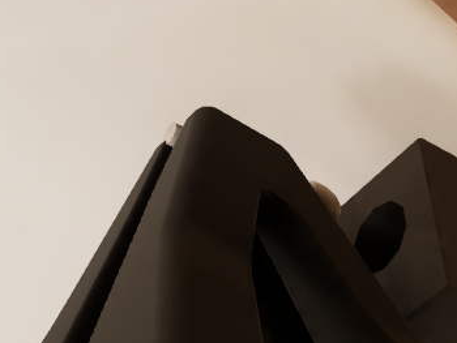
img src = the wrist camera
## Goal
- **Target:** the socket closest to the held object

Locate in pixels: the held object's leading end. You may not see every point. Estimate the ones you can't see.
[332, 215]
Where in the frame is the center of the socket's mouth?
[379, 237]
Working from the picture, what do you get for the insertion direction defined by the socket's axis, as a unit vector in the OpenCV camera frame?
[0.75, 0.36, 0.55]
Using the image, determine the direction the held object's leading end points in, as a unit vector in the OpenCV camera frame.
[0.75, 0.38, 0.55]
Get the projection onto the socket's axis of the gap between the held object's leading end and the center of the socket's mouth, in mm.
6.7
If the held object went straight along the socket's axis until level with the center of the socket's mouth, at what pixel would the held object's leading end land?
[369, 232]
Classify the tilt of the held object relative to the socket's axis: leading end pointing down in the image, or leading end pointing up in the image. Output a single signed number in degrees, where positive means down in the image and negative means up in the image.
+1
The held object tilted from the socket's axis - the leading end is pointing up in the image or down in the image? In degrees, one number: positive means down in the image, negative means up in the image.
+1
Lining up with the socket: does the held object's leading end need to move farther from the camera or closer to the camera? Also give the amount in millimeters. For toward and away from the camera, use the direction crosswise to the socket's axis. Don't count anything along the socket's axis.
2.9 mm closer
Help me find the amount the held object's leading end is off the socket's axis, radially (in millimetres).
2.9
